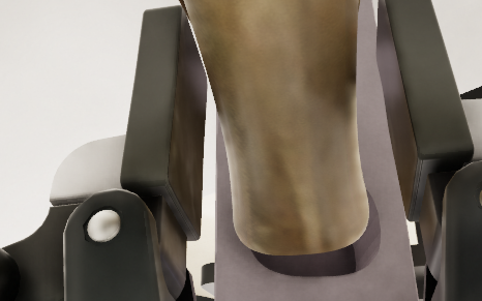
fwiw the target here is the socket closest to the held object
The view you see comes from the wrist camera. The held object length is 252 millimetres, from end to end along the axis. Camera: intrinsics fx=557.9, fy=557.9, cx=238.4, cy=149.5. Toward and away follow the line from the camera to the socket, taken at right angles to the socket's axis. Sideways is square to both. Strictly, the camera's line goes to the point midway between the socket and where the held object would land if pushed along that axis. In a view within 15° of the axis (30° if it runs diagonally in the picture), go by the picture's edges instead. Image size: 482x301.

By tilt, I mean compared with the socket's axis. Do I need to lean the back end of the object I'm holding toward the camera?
Yes.
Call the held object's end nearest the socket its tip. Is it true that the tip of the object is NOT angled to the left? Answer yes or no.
yes
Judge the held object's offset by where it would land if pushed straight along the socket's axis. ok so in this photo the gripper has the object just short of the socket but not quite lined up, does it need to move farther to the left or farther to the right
farther to the right
